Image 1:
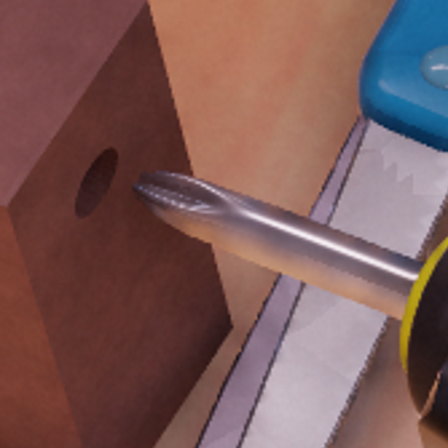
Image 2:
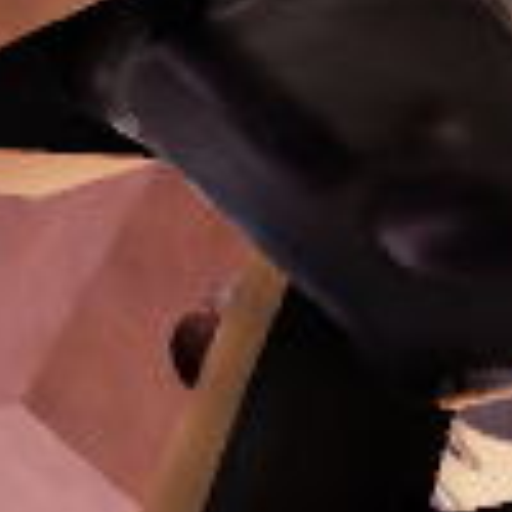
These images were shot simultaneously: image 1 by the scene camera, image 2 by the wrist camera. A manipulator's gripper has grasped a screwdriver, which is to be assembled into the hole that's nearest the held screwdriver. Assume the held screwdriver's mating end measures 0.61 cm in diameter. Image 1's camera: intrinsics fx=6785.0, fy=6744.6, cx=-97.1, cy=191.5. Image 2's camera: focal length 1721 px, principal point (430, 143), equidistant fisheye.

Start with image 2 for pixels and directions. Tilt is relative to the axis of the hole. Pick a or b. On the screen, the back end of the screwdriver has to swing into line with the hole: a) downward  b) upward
b
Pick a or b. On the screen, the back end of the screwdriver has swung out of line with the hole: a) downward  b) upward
a
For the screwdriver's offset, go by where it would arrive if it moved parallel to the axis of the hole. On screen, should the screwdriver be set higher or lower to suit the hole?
lower
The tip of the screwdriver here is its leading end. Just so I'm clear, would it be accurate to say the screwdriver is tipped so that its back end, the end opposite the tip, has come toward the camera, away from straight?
Yes
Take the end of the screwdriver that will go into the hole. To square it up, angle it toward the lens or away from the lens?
Toward the lens
